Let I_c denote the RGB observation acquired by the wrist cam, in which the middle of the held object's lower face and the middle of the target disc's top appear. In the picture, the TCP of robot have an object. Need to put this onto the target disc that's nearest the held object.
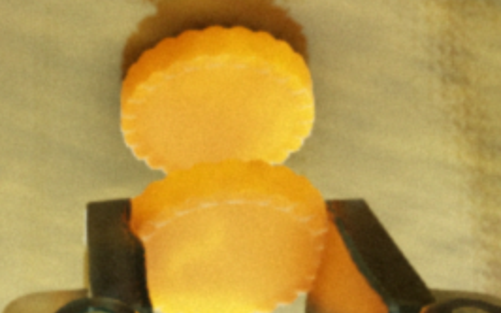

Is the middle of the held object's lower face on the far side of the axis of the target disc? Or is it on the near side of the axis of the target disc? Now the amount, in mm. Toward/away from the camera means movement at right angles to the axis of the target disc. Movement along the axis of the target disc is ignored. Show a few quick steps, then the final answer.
Leading end at (220, 228), target disc at (216, 124)
Gap along the axis ≈ 22.7 mm
Pushed straight on, it lands at (215, 116)
Its miss has a component of 7.1 px to the near side
Scale that way ≈ 3.97 px/mm
Offset = 7.1 / 3.97 = 1.8 mm
Final answer: Near side, 1.8 mm
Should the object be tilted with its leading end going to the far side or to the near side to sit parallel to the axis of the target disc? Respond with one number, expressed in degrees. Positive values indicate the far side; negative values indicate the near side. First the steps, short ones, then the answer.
If it were straight, the object would be seen about 54° from end-on
It's seen about 51° from end-on
Its rear end leans 54 - 51 = 3° to the near side, so its leading end points to the far side
Final answer: -3
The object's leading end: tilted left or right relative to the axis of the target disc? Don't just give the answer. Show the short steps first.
Leading end at (220, 228)
10 mm back along its center line: (228, 279)
If it were straight, that would be at (223, 282)
The difference has a component of 5.1 px right
At about 6.83 px/mm, that's 5.1 / 6.83 = 0.7 mm
Its rear end leans asin(0.7 / 10) = 4° that way, so its leading end points left
Final answer: Left
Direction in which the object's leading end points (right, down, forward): [0.01, -0.79, 0.61]
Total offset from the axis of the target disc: 1.8 mm
